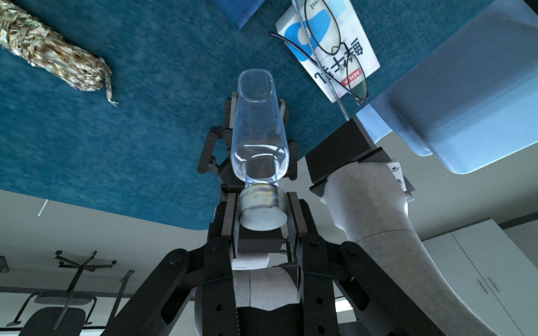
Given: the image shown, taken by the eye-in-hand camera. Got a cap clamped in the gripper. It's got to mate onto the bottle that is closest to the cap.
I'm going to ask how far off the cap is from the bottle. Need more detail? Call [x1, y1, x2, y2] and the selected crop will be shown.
[200, 150, 300, 250]
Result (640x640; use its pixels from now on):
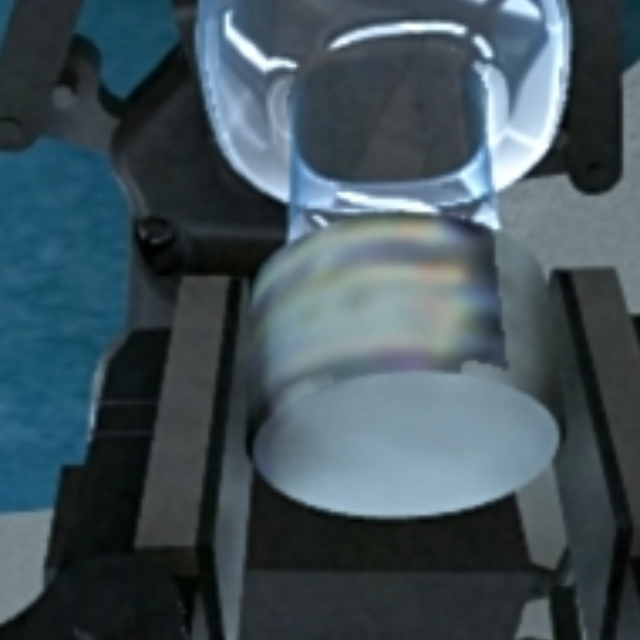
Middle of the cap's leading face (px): [400, 302]
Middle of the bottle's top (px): [395, 257]
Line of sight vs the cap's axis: 57°
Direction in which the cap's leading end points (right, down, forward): [-0.07, -0.75, 0.65]
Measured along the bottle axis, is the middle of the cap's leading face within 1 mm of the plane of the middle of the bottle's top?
No
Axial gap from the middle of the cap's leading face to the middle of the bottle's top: 8 mm
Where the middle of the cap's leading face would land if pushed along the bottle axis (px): [397, 243]
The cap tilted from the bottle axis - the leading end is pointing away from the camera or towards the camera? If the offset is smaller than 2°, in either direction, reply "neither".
neither
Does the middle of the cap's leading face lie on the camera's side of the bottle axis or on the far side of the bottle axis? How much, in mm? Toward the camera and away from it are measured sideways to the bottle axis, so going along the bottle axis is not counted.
Camera's side, 3 mm
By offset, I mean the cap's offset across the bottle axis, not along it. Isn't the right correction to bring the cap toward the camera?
No
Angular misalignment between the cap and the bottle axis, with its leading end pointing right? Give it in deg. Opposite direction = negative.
0
